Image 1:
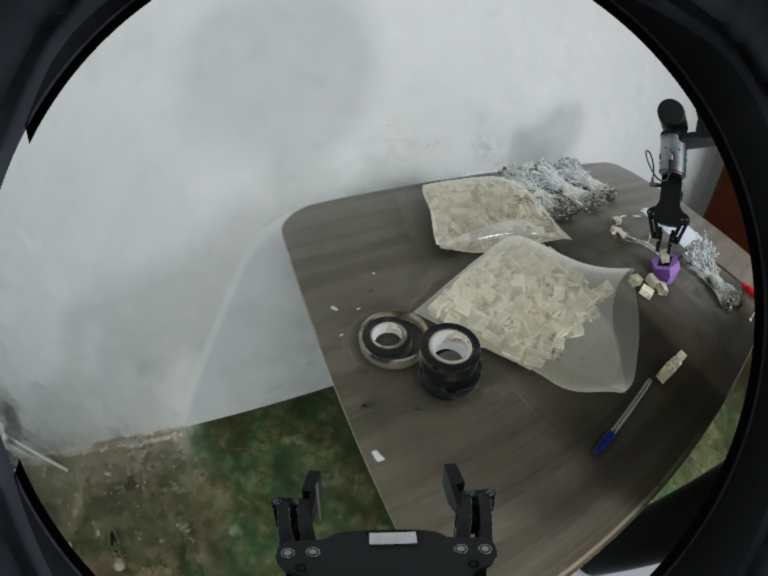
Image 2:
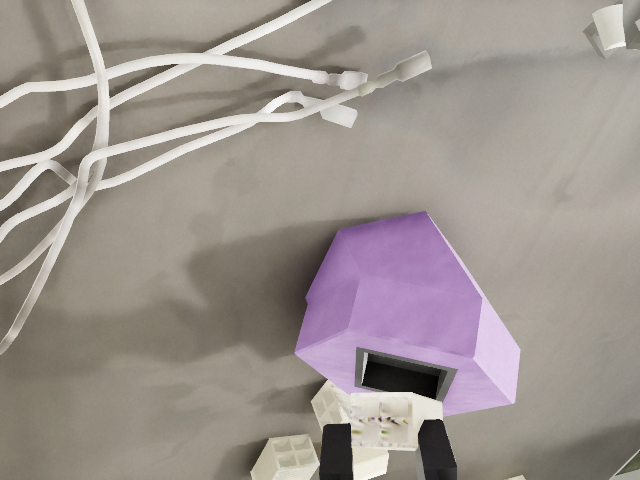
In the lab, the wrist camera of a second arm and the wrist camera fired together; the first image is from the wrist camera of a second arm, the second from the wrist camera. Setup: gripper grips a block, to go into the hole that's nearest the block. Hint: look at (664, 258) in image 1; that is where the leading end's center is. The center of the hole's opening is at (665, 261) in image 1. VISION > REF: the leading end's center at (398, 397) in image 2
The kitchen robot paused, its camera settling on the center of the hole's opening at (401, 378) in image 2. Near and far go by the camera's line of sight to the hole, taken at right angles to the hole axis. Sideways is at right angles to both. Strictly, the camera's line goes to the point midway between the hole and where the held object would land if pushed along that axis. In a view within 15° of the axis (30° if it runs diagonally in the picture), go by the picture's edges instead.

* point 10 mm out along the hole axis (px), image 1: (664, 256)
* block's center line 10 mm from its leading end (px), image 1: (664, 254)
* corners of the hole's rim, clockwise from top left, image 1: (661, 256), (671, 256), (668, 265), (658, 265)
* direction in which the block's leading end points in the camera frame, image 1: [0.55, 0.63, 0.55]
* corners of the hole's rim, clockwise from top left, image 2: (364, 352), (448, 370), (434, 402), (361, 385)
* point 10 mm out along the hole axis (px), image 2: (394, 413)
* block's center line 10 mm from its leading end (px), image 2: (397, 435)
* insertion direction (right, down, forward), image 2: [0.24, -0.85, 0.48]
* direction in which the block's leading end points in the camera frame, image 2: [0.04, -0.95, 0.32]
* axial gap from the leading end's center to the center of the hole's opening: 6 mm
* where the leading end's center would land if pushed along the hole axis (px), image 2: (401, 378)
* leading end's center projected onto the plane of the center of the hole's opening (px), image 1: (665, 260)
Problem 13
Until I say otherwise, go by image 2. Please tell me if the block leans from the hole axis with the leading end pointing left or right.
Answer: left
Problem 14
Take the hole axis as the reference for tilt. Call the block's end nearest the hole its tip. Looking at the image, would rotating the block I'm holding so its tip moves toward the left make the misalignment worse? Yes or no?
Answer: Yes
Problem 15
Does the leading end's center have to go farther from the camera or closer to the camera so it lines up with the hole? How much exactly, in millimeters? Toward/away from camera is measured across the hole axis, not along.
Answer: 1 mm farther
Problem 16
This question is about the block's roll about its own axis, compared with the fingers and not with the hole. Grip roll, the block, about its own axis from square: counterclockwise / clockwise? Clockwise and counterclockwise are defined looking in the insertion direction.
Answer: counterclockwise
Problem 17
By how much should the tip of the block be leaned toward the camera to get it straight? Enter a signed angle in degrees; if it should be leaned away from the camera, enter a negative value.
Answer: -11.2°
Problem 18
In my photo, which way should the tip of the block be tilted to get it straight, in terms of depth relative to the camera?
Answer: Away from the camera
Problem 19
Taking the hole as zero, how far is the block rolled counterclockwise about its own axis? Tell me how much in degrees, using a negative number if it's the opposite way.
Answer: 24.7
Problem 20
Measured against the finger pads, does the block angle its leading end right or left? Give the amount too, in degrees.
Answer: 3.0° right
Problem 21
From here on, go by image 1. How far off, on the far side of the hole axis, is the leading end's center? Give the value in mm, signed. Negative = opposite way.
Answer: 1
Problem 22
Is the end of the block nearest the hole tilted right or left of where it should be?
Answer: left
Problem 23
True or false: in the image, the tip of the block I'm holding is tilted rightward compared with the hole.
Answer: False
